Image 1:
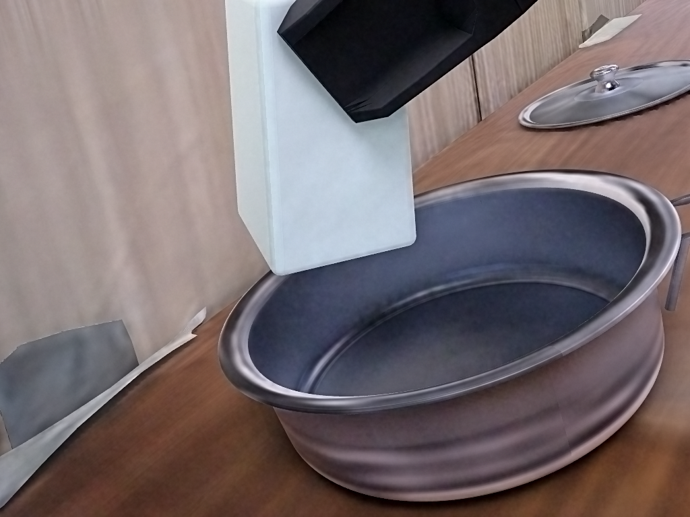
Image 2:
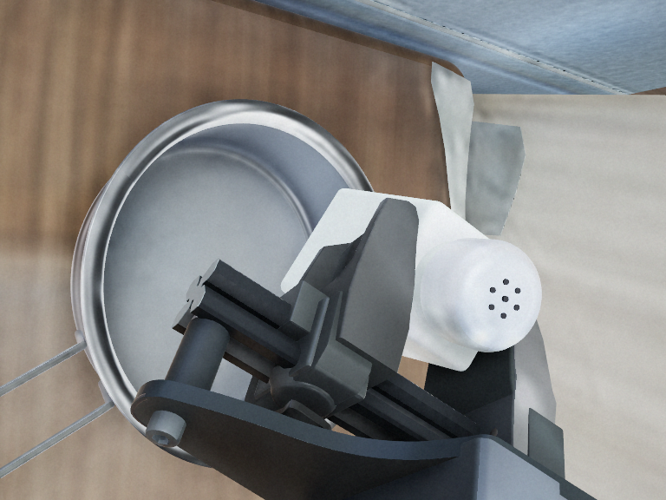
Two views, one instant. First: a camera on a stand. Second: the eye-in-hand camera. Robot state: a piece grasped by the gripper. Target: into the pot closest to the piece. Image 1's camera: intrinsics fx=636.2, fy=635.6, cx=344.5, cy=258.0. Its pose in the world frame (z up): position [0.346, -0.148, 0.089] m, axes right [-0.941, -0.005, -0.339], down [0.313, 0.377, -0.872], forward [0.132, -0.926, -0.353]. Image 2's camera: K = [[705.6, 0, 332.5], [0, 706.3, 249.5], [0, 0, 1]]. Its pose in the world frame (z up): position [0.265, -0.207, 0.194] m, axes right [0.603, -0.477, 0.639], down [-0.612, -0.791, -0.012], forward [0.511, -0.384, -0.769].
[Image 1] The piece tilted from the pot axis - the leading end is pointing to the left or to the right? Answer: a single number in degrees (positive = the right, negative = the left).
-17
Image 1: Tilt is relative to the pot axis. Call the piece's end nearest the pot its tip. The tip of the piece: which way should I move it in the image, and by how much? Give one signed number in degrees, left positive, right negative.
-17°
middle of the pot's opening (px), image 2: x=263, y=283
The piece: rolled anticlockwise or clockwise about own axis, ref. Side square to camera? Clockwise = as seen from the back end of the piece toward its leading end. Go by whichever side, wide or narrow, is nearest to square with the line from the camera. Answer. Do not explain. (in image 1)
anticlockwise
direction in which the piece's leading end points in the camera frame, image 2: [-0.35, -0.05, 0.93]
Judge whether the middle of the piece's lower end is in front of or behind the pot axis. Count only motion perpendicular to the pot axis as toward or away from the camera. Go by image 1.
behind
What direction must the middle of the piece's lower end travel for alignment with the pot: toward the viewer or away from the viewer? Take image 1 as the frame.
toward
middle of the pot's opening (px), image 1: x=427, y=261
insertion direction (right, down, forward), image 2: [-0.64, 0.01, 0.77]
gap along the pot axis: 11.2 mm
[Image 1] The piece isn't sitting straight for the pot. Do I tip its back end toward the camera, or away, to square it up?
Away
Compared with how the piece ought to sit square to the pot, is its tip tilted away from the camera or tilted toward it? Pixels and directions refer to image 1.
Away from the camera
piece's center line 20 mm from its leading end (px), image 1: x=318, y=151
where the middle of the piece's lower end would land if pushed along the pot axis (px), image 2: x=330, y=267
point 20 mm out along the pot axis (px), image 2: x=307, y=284
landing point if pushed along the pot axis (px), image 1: x=339, y=270
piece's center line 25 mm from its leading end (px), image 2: x=392, y=275
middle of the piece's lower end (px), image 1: x=323, y=230
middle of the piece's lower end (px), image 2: x=355, y=268
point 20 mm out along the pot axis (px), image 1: x=400, y=179
